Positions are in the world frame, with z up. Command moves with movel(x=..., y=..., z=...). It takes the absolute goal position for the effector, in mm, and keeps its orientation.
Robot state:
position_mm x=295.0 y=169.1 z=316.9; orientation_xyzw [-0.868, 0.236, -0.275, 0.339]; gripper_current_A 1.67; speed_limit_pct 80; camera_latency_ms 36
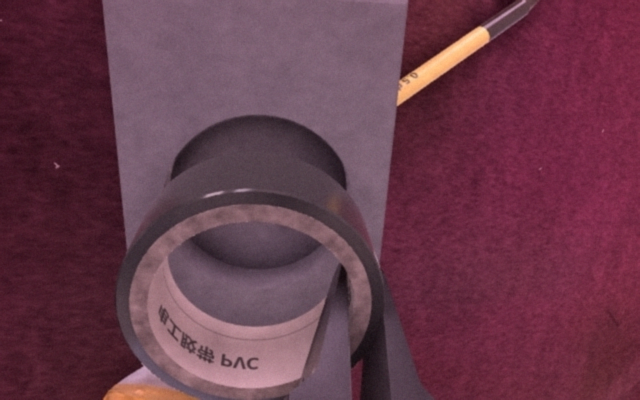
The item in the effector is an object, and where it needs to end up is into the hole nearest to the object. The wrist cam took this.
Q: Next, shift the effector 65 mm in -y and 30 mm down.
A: movel(x=295.0, y=104.1, z=286.9)
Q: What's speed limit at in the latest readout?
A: 80%
